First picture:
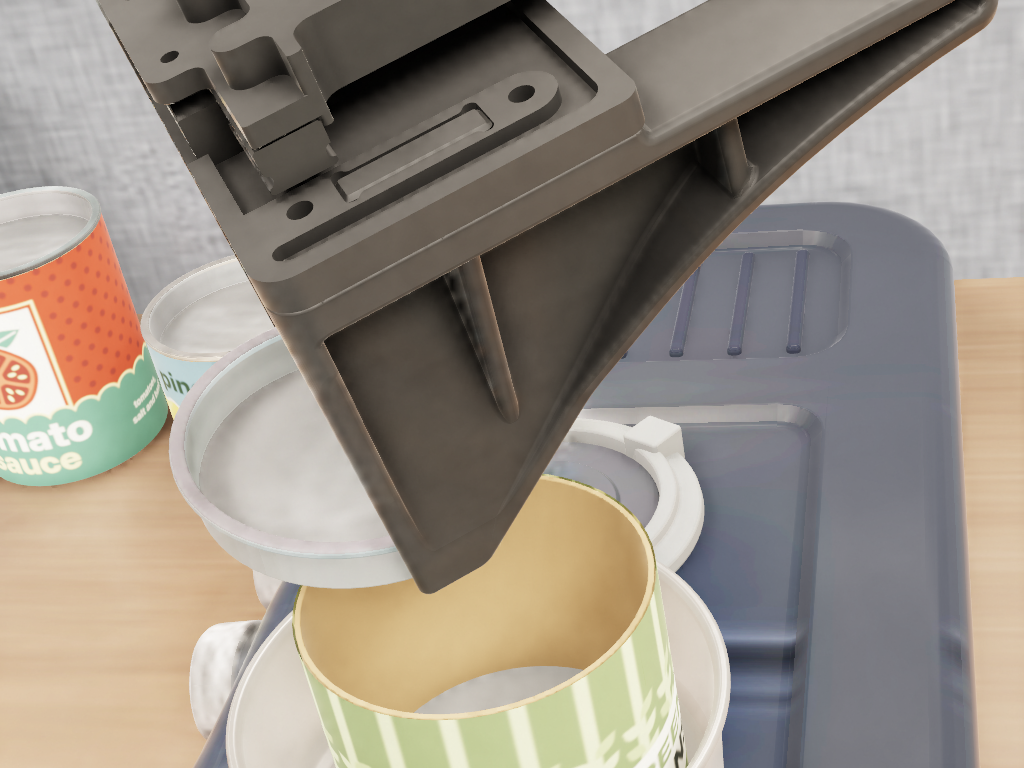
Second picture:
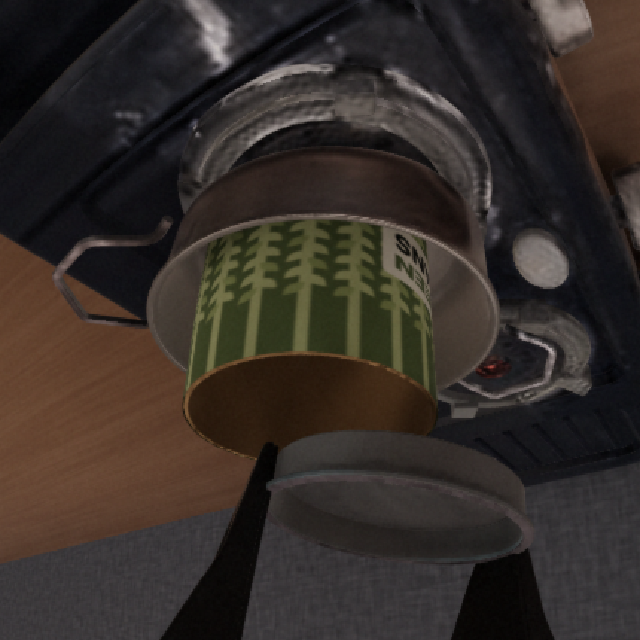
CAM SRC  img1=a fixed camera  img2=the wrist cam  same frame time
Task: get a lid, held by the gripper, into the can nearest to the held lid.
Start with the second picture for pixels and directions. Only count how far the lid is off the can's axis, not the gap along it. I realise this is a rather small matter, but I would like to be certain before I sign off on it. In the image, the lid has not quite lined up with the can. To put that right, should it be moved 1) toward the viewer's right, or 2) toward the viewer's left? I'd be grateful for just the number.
2
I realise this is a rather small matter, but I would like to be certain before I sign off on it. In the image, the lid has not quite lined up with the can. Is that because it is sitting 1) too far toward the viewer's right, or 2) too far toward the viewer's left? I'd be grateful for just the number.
1
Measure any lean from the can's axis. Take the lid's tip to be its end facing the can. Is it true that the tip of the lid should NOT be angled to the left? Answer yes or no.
no
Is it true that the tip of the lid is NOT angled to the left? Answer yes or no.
yes
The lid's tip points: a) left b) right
b
